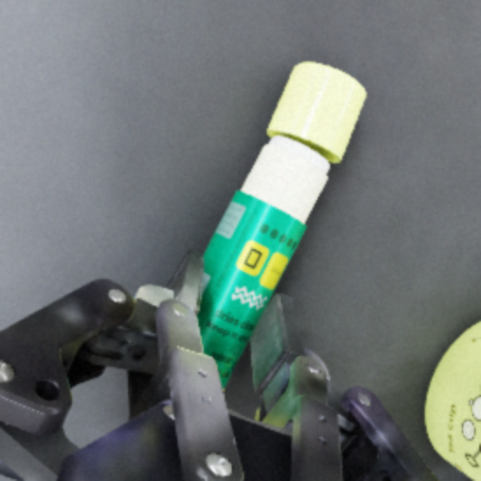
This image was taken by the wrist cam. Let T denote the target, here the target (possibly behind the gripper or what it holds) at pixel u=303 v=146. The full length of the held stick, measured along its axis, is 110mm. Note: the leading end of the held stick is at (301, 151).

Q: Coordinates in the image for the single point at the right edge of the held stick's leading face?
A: (330, 166)
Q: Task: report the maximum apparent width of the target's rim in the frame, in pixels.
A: 72
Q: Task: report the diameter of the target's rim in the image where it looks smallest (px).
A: 14
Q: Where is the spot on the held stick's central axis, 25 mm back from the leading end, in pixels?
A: (271, 208)
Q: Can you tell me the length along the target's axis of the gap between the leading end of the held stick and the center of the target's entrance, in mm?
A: 2.0
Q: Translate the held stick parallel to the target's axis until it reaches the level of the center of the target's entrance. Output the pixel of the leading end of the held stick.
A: (303, 146)
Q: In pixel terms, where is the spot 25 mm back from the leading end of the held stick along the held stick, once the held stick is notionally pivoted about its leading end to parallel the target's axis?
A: (277, 211)
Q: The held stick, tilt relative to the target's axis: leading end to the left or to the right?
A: right
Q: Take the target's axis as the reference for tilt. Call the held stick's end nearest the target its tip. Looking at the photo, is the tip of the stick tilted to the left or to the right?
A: To the right.
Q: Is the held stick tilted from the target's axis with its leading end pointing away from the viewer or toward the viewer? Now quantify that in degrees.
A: 2° away
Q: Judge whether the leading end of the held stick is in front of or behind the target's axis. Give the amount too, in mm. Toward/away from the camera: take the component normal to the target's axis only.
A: Can't tell exactly from this view: somewhere between 11.0 mm in front and 5.0 mm behind. I'd look again from closer, or from another side.
